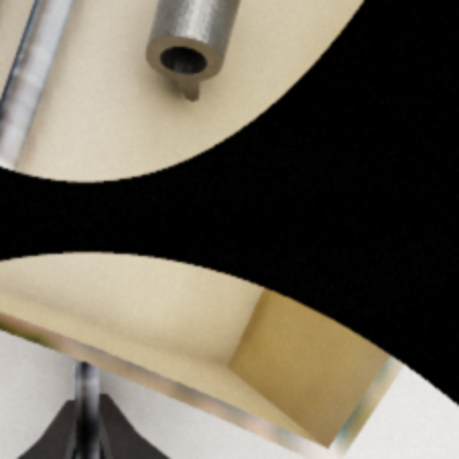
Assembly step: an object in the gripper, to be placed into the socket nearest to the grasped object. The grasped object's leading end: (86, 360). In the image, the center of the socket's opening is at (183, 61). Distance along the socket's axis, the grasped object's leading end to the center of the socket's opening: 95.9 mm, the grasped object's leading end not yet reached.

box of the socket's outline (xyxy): [159, 46, 207, 74]
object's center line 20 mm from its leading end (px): (87, 419)
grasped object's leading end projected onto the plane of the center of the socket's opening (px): (160, 69)
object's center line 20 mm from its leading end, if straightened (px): (71, 416)

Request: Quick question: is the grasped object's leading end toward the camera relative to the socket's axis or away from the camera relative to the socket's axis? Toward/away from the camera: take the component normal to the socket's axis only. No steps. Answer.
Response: away

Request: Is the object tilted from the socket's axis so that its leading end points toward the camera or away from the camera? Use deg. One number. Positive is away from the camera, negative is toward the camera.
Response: 3

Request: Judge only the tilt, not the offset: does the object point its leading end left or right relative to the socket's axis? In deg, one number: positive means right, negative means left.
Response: -15

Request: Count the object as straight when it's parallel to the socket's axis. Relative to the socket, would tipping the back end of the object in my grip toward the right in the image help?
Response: No
